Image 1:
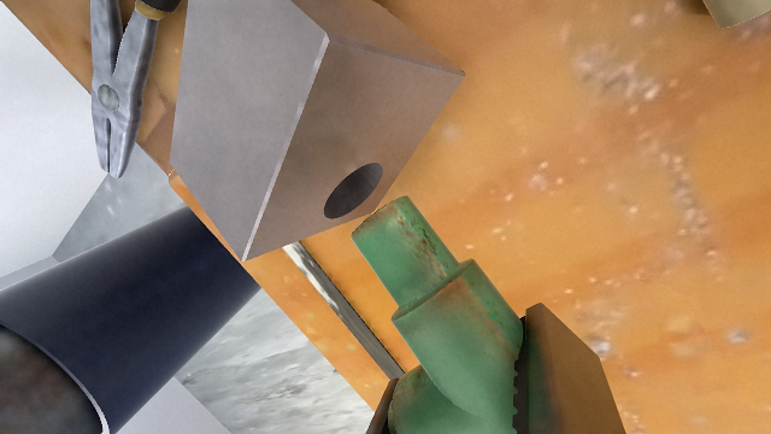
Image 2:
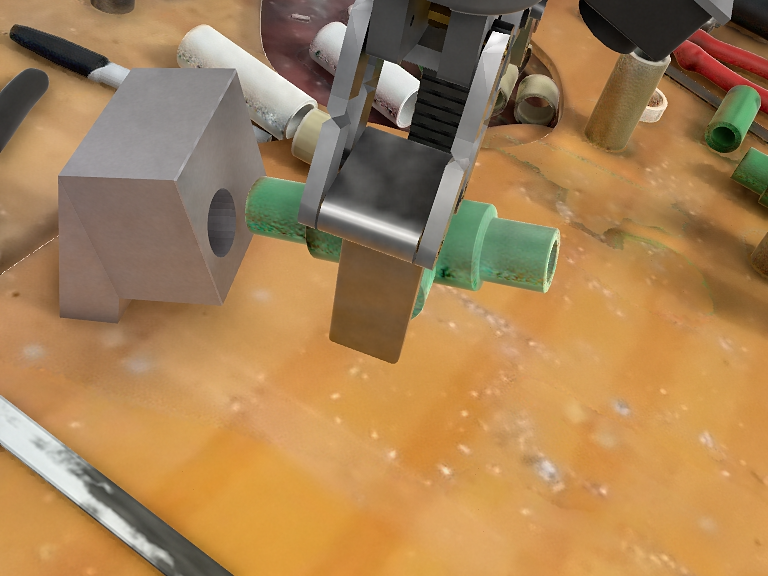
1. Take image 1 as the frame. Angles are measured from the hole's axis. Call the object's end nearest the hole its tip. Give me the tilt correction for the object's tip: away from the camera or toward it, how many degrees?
Away from the camera, 6°

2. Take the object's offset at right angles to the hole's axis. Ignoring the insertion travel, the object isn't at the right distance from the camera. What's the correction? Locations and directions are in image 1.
Move it farther from the camera.

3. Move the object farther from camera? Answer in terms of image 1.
Yes

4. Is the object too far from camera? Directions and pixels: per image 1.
No

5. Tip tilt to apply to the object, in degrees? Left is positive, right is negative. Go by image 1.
+6°
